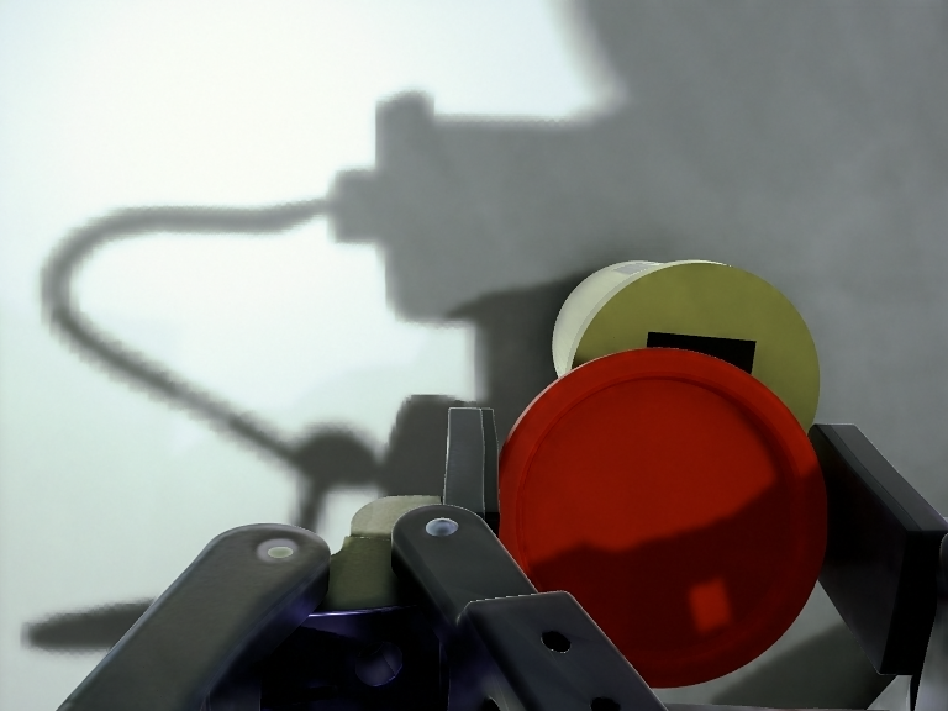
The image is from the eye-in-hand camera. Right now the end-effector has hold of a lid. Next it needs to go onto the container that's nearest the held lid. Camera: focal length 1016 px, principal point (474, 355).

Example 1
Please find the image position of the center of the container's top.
(695, 390)
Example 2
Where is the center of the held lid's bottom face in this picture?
(651, 511)
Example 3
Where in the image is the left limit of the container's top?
(567, 392)
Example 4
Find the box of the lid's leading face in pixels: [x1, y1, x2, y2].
[488, 349, 812, 676]
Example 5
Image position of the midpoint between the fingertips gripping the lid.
(639, 461)
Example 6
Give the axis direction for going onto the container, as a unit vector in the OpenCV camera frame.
[-0.06, -0.18, 0.98]
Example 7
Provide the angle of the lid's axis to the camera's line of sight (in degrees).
13
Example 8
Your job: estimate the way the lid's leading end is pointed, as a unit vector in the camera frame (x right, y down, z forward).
[-0.03, 0.04, 1.00]
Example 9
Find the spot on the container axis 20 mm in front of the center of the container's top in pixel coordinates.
(729, 416)
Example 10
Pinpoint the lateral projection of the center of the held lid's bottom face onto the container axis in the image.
(741, 425)
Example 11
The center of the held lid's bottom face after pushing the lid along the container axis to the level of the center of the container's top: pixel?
(618, 464)
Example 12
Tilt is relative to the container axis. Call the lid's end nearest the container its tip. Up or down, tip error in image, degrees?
Down 12°
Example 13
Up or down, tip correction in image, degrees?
Up 12°
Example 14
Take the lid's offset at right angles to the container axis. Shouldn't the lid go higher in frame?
Yes
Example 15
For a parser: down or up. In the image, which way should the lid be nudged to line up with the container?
up
